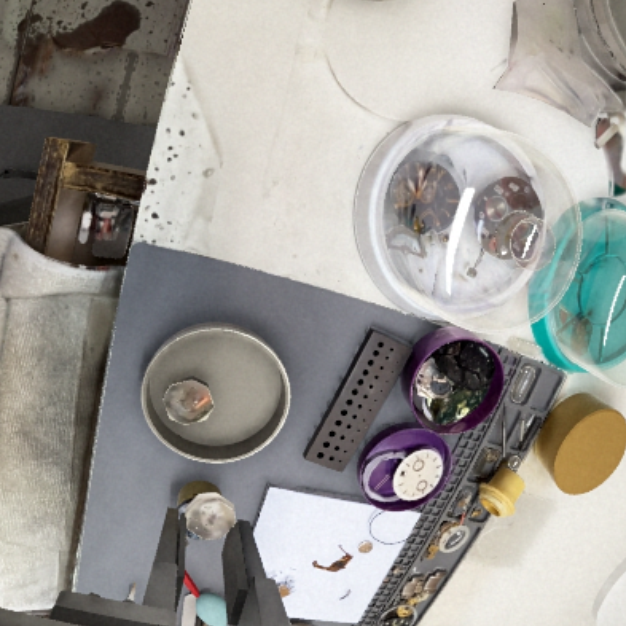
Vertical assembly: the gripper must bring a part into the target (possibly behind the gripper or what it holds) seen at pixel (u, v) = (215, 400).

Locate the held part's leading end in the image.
[210, 513]
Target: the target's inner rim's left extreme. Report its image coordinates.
[145, 402]
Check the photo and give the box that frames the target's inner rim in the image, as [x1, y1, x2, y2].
[146, 333, 285, 459]
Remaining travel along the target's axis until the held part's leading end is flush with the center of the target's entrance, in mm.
68.9 mm
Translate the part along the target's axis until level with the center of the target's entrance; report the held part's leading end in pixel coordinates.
[209, 419]
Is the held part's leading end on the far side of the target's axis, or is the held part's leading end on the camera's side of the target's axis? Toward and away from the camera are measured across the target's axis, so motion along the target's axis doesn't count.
far side
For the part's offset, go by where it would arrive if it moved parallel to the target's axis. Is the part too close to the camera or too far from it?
Too far
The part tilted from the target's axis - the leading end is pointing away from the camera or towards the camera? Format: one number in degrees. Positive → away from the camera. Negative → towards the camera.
4
